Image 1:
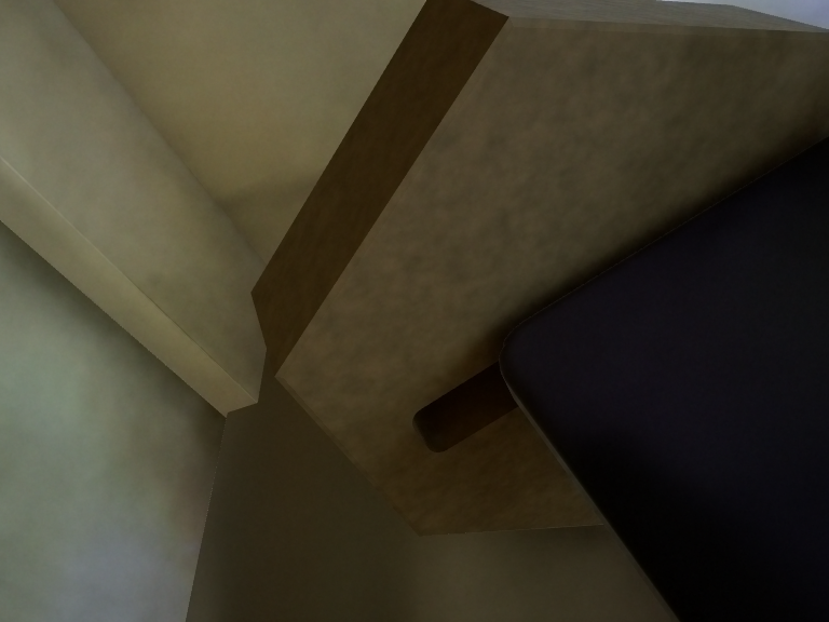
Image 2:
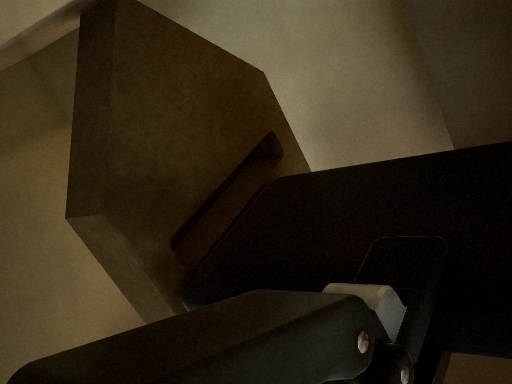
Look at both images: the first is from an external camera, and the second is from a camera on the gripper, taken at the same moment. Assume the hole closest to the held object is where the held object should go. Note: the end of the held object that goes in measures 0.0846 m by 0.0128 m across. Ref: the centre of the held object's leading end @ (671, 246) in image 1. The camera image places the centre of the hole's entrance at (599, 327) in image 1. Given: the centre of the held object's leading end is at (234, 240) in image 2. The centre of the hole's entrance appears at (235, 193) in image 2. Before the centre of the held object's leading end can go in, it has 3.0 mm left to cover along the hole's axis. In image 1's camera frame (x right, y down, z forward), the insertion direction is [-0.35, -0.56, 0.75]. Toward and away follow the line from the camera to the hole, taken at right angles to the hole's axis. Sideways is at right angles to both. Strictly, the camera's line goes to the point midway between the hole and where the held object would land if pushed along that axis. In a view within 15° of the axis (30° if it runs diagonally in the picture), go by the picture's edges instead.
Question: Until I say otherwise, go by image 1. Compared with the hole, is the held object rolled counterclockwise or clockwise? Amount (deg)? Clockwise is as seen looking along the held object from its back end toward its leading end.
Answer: 0°
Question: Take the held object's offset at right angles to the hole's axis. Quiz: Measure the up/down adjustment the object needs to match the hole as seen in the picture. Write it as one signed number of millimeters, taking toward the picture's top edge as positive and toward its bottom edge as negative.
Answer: -21.3 mm
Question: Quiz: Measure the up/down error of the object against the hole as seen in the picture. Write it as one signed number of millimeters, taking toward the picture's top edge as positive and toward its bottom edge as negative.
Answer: +21.3 mm
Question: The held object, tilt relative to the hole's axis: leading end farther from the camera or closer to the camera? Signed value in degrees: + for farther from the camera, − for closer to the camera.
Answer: -1
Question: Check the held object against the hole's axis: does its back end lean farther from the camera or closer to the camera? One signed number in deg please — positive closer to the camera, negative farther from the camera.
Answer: -1
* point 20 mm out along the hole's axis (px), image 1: (660, 389)
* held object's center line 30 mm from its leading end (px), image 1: (797, 338)
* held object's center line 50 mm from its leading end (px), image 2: (328, 235)
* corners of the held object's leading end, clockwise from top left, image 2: (269, 181), (279, 199), (190, 312), (175, 291)
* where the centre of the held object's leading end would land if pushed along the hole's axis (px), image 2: (229, 240)
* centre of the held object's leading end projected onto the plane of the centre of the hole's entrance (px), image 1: (661, 239)
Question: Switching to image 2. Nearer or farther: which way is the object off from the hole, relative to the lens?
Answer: Nearer
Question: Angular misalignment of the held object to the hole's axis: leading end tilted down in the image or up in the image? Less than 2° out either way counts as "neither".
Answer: neither
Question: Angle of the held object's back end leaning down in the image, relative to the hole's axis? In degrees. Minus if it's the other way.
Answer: -1
